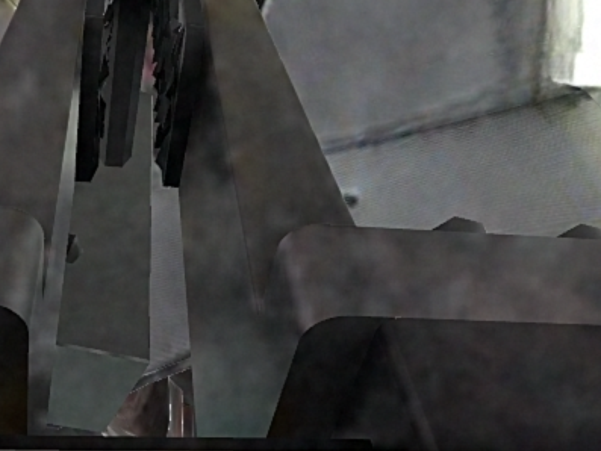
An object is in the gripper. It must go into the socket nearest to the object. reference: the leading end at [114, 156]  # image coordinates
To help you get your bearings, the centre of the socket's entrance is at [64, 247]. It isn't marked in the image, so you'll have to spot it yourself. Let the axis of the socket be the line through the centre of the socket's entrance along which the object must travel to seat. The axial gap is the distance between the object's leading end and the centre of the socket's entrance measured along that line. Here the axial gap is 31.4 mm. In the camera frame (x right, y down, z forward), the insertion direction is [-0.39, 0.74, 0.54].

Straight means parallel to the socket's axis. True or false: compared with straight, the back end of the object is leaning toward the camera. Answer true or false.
true
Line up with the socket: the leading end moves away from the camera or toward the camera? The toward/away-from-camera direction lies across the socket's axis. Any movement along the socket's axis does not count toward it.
Toward
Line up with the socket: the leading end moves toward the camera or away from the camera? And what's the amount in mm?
Toward, 2.6 mm
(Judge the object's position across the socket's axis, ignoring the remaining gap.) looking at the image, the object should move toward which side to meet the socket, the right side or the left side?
the left side
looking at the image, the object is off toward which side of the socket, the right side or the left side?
the right side
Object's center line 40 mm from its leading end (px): [128, 20]
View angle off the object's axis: 40°
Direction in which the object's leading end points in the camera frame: [-0.15, 0.70, 0.69]
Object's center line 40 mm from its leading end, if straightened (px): [180, 15]
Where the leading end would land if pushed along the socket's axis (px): [73, 242]
